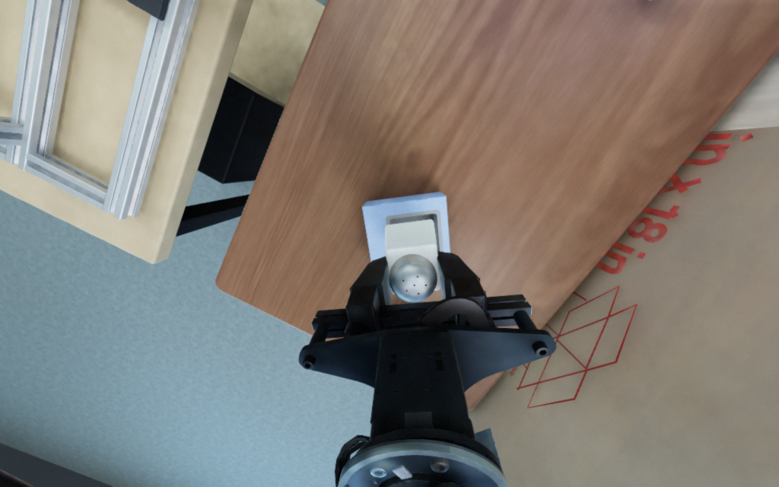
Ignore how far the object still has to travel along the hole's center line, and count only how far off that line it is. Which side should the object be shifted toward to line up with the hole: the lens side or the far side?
the far side
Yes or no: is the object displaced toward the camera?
Yes
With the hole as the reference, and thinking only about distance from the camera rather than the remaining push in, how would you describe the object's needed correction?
Further from the camera
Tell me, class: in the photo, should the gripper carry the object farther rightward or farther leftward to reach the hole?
It should carry it farther rightward.
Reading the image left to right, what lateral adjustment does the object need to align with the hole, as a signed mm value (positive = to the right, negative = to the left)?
+4 mm
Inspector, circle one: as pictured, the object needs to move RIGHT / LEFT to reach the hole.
Right
